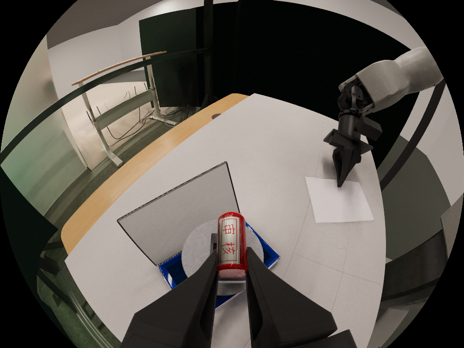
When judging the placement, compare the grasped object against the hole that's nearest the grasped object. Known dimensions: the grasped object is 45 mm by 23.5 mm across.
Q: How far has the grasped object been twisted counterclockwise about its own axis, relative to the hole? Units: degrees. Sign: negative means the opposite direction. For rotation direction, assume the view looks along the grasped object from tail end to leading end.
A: 1
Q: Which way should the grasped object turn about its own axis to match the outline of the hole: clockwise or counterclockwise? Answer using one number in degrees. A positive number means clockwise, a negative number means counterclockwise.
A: 1
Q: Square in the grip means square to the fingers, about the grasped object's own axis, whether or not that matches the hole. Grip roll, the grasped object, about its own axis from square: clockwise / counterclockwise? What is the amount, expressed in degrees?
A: 1° counterclockwise
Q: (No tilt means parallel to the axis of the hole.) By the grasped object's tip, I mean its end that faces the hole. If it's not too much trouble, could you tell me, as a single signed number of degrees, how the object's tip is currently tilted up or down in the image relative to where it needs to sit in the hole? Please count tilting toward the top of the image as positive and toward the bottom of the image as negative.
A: -2°
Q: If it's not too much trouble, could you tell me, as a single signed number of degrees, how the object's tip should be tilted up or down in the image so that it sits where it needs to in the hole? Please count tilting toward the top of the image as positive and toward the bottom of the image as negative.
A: +2°
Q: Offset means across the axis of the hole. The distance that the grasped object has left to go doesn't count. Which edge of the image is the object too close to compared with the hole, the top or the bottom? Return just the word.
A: bottom
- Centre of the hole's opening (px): (222, 255)
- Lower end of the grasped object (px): (231, 259)
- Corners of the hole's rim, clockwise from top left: (211, 233), (235, 233), (235, 278), (208, 277)
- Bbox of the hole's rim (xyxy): [208, 233, 235, 278]
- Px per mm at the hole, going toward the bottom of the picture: 1.0
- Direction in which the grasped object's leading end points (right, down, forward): [-0.01, 0.71, 0.71]
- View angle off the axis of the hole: 14°
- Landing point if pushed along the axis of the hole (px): (231, 261)
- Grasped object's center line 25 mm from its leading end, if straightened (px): (232, 252)
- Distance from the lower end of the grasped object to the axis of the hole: 10.4 mm
